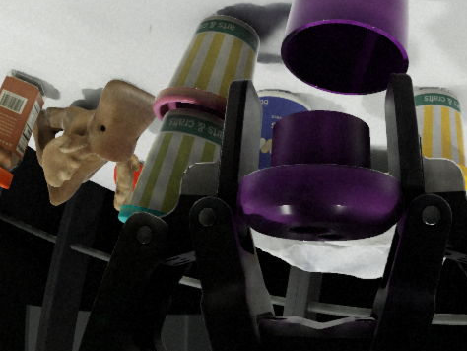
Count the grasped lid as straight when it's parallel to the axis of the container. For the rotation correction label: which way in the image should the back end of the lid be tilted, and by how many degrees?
Left, 7°
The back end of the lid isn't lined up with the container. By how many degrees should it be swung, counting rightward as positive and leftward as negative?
-7°
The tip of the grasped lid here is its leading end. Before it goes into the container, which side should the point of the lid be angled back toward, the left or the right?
It should be angled back toward the right.
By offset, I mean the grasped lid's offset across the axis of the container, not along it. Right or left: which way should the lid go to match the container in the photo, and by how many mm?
Right, 3.8 mm
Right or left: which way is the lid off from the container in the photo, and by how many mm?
Left, 3.8 mm
